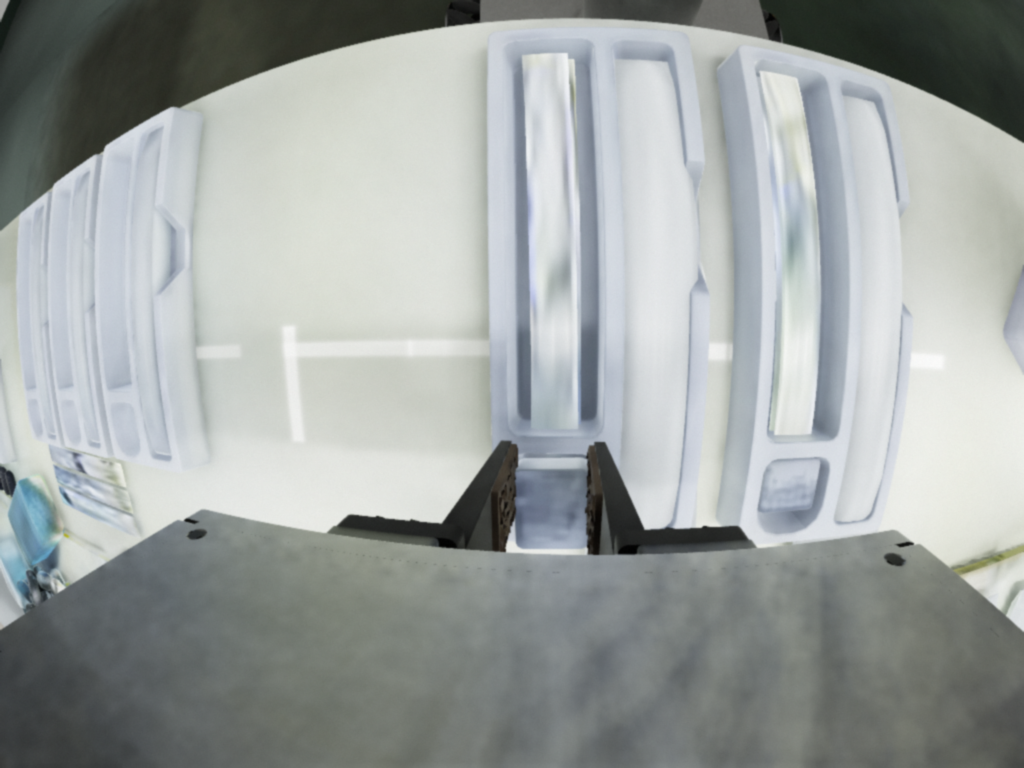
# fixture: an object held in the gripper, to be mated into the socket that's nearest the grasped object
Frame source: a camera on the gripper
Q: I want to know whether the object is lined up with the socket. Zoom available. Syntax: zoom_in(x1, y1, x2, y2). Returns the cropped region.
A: zoom_in(490, 350, 720, 580)
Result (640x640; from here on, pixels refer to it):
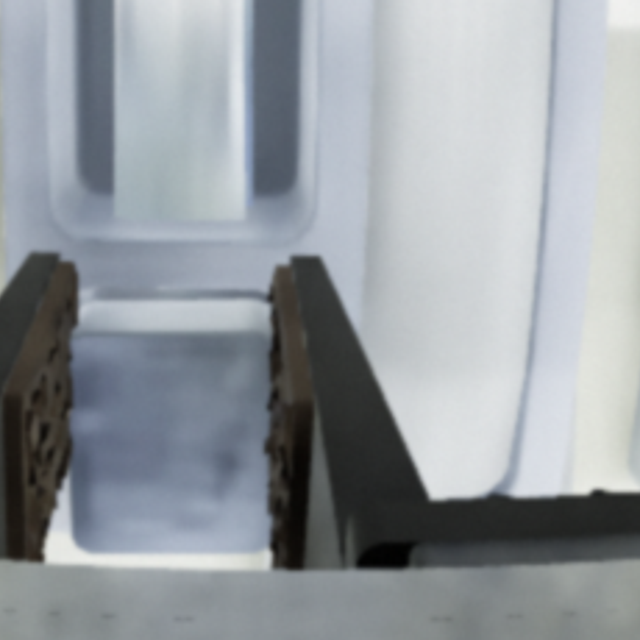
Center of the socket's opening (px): x=176, y=397
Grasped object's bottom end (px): x=176, y=404
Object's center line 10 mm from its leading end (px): x=173, y=430
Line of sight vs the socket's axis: 24.3 degrees
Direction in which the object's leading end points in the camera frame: [0.13, -0.10, 0.99]
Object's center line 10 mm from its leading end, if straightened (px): x=172, y=434
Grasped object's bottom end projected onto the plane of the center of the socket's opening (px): x=182, y=357
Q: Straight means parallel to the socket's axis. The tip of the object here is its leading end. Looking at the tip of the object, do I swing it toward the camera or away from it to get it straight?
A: Toward
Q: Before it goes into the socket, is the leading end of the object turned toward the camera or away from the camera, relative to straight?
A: away
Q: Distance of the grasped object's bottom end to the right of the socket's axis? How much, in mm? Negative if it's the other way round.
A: 0
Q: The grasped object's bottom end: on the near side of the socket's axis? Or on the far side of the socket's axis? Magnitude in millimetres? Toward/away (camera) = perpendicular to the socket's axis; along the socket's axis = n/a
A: 7 mm to the near side
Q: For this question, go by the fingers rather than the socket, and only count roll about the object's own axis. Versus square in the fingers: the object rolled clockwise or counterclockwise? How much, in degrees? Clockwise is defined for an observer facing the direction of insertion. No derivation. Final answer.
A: 1.9 degrees counterclockwise
